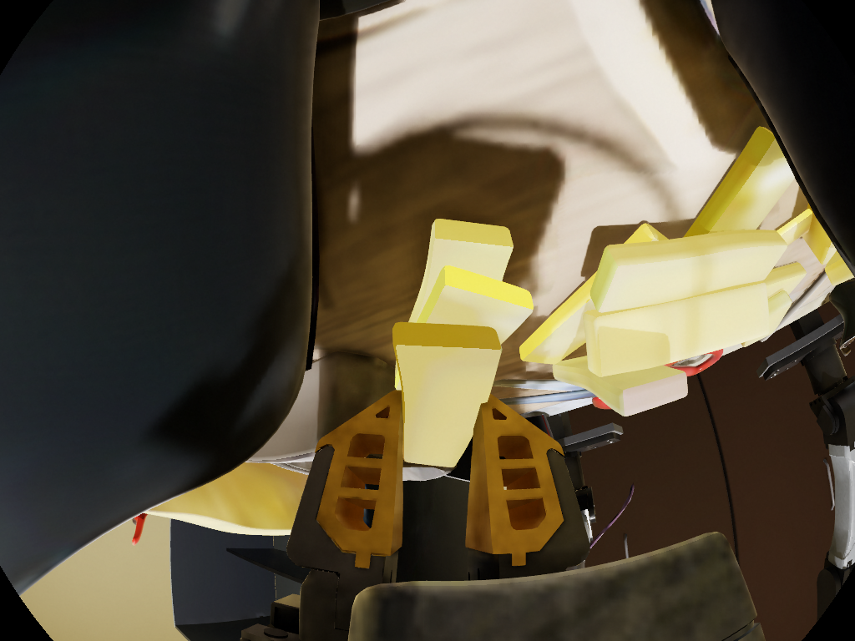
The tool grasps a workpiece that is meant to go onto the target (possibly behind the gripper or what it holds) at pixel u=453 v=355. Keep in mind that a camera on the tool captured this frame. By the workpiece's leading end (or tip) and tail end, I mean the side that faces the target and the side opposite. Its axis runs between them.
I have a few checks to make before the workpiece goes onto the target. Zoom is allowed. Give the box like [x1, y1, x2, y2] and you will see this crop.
[350, 260, 600, 510]
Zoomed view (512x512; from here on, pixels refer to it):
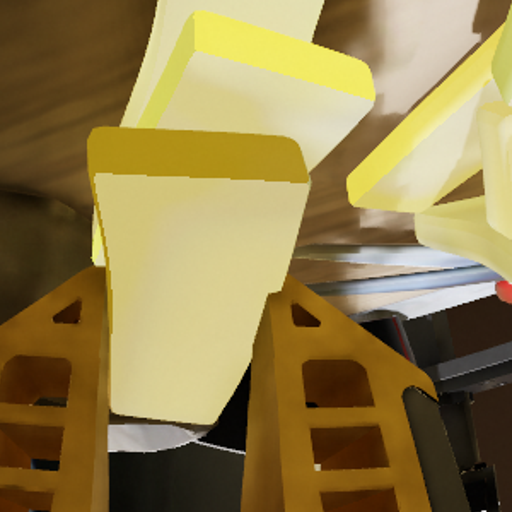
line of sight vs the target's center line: 65°

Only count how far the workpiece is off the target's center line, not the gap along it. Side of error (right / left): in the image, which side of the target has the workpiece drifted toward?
Left

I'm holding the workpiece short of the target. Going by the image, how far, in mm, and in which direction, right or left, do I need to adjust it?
7.8 mm, right

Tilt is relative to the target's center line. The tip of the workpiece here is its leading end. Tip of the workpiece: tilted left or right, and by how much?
Right by 3°

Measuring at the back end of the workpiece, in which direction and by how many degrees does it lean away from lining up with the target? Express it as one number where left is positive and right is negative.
+3°
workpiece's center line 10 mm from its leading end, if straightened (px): (184, 346)

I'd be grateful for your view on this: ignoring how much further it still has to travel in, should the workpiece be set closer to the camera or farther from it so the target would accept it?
closer

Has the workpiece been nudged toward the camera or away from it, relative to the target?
Away from it
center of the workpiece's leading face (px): (180, 297)

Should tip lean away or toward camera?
toward
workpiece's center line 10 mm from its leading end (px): (180, 342)
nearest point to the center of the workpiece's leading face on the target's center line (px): (219, 258)
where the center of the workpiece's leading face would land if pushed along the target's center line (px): (175, 242)
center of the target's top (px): (212, 196)
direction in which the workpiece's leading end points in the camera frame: [0.01, -0.72, 0.70]
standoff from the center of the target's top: 11.8 mm
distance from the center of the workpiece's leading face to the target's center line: 22.0 mm
